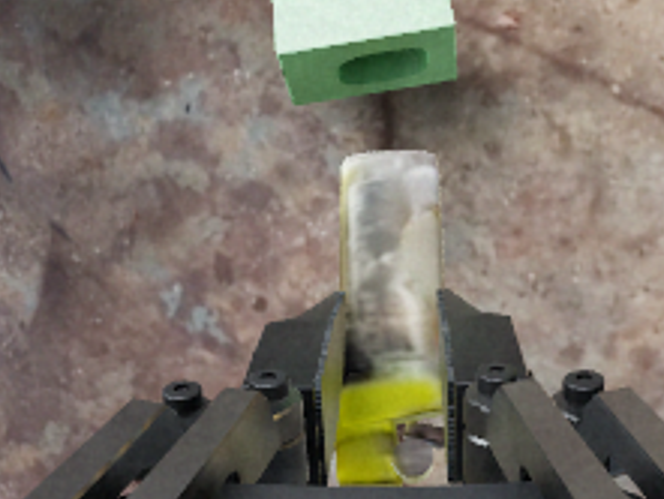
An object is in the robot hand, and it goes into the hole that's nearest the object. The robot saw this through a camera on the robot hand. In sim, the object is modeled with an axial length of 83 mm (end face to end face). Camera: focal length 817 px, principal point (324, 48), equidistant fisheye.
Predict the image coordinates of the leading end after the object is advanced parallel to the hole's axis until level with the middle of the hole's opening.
(374, 69)
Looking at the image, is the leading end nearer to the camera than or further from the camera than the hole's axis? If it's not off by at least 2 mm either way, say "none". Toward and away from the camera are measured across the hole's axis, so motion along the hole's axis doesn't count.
none
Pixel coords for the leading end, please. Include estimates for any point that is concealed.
(389, 162)
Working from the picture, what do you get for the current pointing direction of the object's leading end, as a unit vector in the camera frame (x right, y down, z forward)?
[0.02, -0.71, 0.70]
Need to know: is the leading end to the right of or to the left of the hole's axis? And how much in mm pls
2.5 mm left
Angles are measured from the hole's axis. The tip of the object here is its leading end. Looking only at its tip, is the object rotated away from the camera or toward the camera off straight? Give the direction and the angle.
Away from the camera, 5°
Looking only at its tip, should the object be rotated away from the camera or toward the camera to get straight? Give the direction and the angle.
Toward the camera, 5°
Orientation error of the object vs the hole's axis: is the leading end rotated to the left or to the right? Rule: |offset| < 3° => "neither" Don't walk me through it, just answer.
right
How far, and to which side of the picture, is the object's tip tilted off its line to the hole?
6° to the right
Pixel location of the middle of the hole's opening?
(383, 67)
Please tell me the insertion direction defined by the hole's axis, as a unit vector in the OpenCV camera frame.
[-0.08, -0.76, 0.65]
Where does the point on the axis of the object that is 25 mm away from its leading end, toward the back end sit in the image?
(391, 247)
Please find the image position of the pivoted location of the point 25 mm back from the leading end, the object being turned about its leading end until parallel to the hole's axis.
(402, 250)
